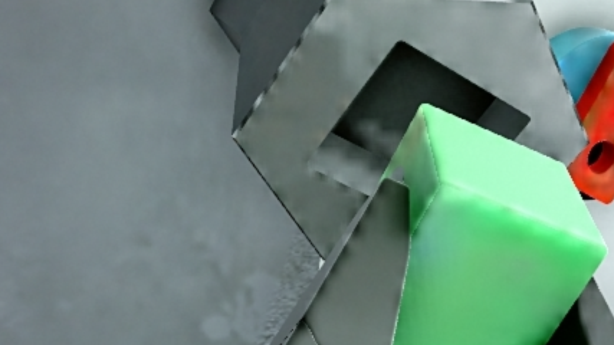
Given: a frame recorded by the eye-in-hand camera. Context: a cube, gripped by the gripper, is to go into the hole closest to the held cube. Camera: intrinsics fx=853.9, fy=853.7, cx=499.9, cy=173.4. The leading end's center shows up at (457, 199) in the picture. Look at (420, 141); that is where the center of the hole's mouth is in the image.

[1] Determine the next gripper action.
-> Swing the cube's back end 7 degrees away from the camera, pivoting on its leading end. Turn it 8 degrees clockwise, as seen from its back end. Move the cube 3.9 mm left and 2.0 mm toward the camera. Then guide it straight in.
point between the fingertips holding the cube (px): (457, 232)
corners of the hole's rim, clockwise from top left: (398, 38), (533, 118), (438, 229), (304, 165)
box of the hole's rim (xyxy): [304, 38, 533, 229]
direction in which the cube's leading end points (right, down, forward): [-0.17, -0.46, 0.87]
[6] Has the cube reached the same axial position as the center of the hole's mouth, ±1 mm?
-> no
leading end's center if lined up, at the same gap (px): (432, 195)
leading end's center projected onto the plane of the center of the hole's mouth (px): (443, 145)
